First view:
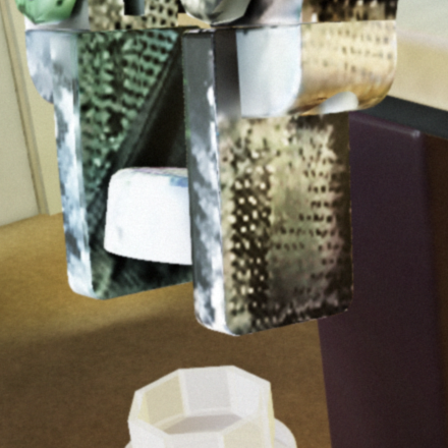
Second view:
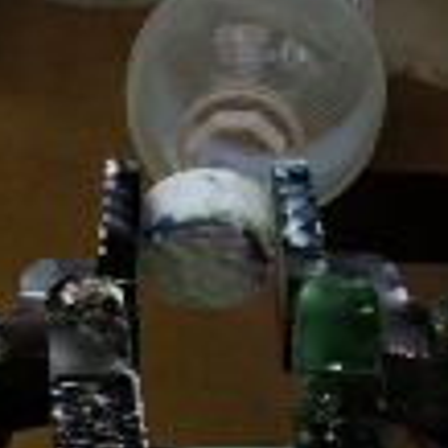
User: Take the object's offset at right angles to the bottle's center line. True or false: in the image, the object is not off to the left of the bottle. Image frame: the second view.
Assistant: False
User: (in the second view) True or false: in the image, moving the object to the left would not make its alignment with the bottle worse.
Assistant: False
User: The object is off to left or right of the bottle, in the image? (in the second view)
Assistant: Left
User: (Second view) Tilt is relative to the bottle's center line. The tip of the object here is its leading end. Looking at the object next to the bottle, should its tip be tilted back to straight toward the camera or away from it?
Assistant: Its tip should be tilted back away from the camera.
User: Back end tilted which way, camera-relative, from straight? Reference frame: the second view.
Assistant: Away from the camera.
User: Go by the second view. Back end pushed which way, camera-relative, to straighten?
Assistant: Toward the camera.
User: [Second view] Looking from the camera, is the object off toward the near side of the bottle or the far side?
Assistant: Far side
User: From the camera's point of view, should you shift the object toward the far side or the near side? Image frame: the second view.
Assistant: The near side
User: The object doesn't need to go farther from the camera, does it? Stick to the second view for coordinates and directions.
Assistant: No, it doesn't.
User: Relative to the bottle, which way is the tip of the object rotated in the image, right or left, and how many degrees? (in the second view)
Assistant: Left, 12 degrees
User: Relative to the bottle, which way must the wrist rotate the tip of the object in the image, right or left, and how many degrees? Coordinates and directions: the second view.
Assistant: Right, 12 degrees
